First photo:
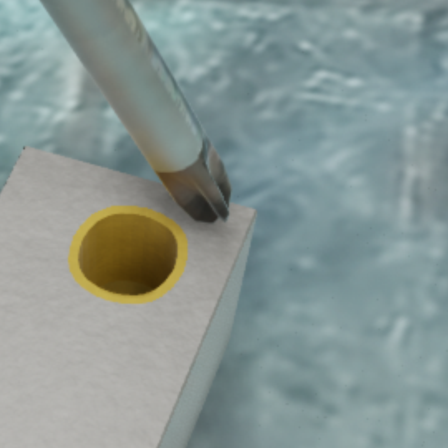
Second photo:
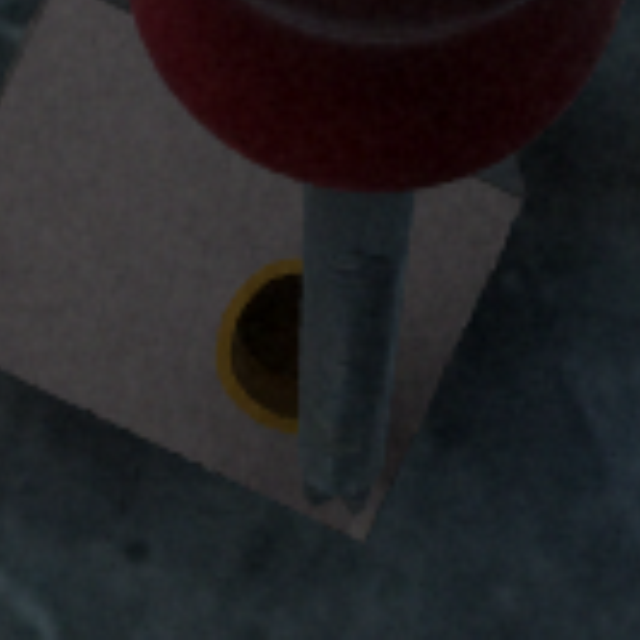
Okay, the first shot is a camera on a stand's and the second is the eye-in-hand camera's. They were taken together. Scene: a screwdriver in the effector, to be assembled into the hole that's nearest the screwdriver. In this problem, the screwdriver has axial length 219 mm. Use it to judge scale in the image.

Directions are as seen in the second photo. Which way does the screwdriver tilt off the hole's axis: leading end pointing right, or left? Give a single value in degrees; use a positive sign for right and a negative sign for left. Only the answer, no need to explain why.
-1

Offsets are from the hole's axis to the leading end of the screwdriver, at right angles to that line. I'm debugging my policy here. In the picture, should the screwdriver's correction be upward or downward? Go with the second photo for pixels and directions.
Upward

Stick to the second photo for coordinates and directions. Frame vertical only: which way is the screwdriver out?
Toward the bottom

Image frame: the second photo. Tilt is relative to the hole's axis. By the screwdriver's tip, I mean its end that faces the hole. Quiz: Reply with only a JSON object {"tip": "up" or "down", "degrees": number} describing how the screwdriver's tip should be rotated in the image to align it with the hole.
{"tip": "up", "degrees": 23}

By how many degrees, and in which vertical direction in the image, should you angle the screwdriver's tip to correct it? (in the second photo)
23° up

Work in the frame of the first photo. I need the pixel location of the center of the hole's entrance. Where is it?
(127, 253)

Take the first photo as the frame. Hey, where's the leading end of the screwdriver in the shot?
(220, 216)

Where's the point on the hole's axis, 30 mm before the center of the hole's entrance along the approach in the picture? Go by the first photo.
(135, 54)

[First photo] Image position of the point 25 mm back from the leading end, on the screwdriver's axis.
(130, 71)

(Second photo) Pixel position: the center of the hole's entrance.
(303, 347)

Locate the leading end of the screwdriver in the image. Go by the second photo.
(339, 490)

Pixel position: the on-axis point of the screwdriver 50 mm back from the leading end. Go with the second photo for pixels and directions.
(349, 336)

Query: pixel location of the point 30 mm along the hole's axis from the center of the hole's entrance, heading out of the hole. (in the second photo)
(298, 438)

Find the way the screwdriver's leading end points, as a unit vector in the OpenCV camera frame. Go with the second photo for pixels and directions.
[-0.04, 0.45, 0.89]

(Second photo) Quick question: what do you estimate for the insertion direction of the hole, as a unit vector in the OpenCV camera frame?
[-0.03, 0.07, 1.00]

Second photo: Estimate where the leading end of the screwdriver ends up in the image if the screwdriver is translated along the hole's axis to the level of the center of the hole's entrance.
(339, 484)

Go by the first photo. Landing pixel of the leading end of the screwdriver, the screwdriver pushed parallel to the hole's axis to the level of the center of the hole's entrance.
(218, 225)
